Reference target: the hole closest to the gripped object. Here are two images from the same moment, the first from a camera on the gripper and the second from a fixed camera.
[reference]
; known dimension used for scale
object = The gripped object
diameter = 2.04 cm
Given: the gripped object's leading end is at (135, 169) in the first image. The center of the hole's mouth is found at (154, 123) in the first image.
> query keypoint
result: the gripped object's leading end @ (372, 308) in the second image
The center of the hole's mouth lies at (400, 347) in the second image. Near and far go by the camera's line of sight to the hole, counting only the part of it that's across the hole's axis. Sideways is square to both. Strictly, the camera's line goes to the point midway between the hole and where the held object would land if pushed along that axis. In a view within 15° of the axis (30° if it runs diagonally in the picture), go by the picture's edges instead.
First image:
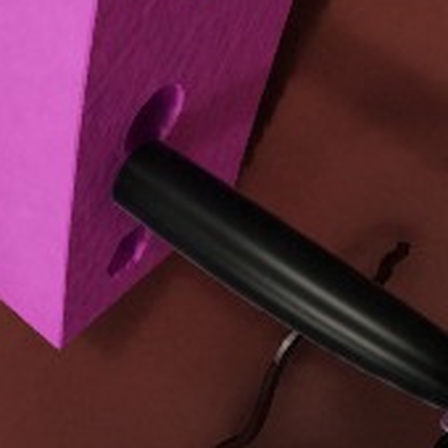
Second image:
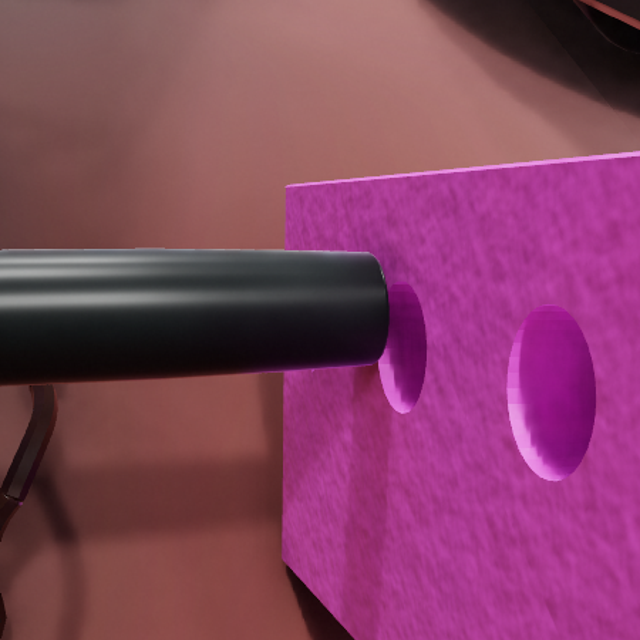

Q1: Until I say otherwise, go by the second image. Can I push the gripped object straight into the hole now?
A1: No. Tilt the gripped object's tail end 3° towards the camera, pivoting on its leading end. Shift the gripped object 7 mm down in the image and 11 mm towards the camera. Then slide it straight in.
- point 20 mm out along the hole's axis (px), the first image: (220, 167)
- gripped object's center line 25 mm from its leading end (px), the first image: (217, 227)
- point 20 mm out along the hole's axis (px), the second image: (279, 348)
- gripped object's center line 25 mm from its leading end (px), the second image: (223, 312)
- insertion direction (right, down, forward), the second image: [0.87, -0.03, 0.50]
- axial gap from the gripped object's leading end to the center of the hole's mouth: 1 mm
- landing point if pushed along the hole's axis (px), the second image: (376, 308)
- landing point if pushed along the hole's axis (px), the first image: (133, 168)

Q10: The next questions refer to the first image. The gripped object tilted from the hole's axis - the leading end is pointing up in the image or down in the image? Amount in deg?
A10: 0°
